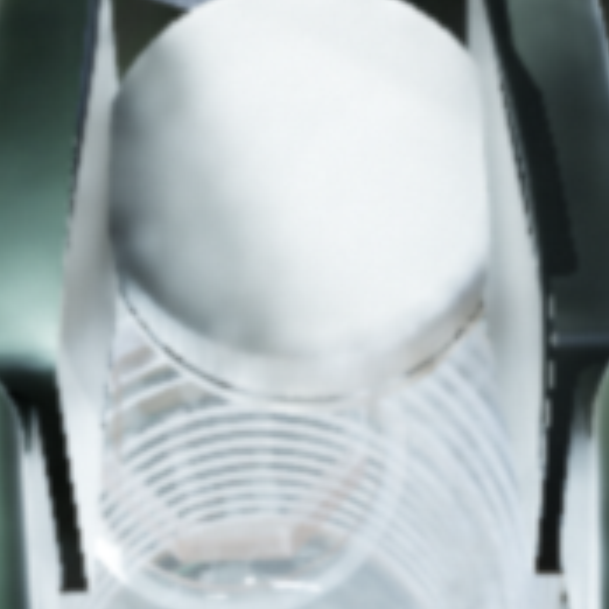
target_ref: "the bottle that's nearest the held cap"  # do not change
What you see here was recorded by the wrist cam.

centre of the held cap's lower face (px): (306, 222)
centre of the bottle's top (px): (230, 402)
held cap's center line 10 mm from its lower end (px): (304, 166)
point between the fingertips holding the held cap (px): (299, 67)
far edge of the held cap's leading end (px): (296, 45)
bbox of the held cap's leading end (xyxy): [109, 45, 505, 415]
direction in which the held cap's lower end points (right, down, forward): [0.01, 0.42, 0.91]
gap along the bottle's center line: 21.9 mm
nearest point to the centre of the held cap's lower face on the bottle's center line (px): (219, 311)
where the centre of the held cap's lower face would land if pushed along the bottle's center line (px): (306, 323)
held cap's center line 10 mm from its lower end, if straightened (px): (306, 166)

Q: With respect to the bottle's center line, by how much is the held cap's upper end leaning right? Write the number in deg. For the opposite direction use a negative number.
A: -1.1

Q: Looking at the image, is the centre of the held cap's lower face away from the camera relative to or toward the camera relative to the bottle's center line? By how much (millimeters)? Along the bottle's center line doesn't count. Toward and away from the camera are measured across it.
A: away, 6.3 mm
